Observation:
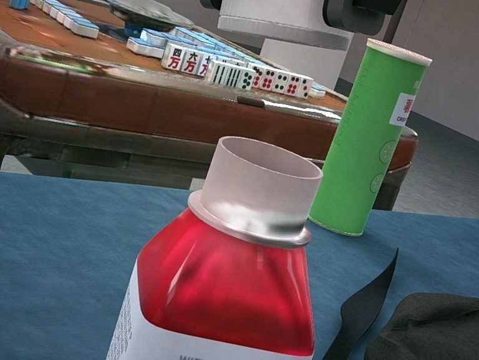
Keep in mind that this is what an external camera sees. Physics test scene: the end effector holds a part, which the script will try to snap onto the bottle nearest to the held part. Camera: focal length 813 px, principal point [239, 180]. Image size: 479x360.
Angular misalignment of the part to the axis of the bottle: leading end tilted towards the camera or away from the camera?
towards

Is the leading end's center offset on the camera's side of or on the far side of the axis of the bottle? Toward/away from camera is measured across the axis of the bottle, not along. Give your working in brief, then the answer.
Leading end at [282, 40], bottle at [271, 156]
Gap along the axis ≈ 34.0 mm
Pushed straight on, it lands at [247, 143]
Its miss has a component of 4.7 px away from the camera
Scale that way ≈ 0.68 px/mm
Offset = 4.7 / 0.68 = 6.9 mm
Answer: far side

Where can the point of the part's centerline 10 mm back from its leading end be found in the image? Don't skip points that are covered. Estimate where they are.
[288, 7]

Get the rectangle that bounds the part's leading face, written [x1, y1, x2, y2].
[217, 28, 346, 51]

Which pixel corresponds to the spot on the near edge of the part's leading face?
[280, 38]

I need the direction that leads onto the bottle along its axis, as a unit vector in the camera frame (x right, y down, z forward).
[-0.31, 0.92, 0.25]

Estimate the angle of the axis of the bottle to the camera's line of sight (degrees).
78°

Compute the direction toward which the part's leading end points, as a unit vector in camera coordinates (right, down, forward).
[-0.17, 0.97, 0.16]
